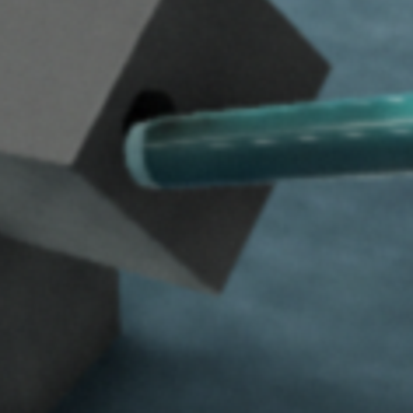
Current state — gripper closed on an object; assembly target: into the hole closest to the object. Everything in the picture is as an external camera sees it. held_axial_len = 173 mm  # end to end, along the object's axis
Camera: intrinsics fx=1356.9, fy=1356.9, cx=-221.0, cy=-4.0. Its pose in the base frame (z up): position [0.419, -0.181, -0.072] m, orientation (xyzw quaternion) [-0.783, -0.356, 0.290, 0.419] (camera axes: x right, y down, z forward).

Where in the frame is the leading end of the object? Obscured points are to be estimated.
(139, 155)
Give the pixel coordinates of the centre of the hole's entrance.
(151, 126)
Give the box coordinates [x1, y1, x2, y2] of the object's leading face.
[119, 123, 158, 187]
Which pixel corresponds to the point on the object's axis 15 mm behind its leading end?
(275, 144)
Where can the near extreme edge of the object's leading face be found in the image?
(119, 151)
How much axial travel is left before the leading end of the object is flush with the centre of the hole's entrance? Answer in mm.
2.3 mm
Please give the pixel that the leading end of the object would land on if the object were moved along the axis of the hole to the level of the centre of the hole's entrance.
(122, 152)
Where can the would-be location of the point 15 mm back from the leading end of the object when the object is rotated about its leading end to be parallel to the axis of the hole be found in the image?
(258, 176)
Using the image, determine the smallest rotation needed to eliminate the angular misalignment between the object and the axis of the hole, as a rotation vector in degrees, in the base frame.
[4, 6, -13]
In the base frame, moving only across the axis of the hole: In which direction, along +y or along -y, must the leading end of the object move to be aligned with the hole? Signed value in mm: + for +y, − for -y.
+4.6
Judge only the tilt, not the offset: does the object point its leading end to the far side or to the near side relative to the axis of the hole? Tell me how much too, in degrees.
9° to the near side
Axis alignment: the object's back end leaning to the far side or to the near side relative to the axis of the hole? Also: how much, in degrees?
9° to the far side
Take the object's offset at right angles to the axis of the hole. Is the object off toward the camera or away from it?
toward
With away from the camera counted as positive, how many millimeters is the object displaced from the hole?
-3.5 mm
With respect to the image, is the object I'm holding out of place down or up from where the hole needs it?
down
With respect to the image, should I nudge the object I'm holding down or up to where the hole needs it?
up
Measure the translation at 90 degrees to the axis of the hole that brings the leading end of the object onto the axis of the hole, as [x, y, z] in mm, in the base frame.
[-0.2, 4.6, 0.6]
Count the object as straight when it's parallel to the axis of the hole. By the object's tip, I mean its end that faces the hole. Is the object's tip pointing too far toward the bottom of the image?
Yes
